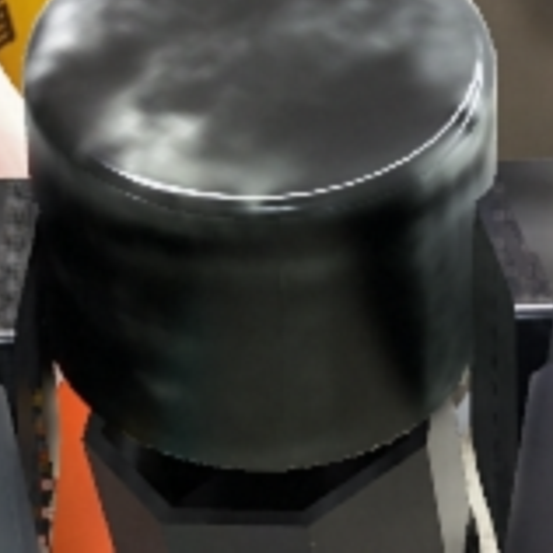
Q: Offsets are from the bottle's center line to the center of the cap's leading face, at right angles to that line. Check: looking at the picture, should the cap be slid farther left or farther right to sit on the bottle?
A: Farther left
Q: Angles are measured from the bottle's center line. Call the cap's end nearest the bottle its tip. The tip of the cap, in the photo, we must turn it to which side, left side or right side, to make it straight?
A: right
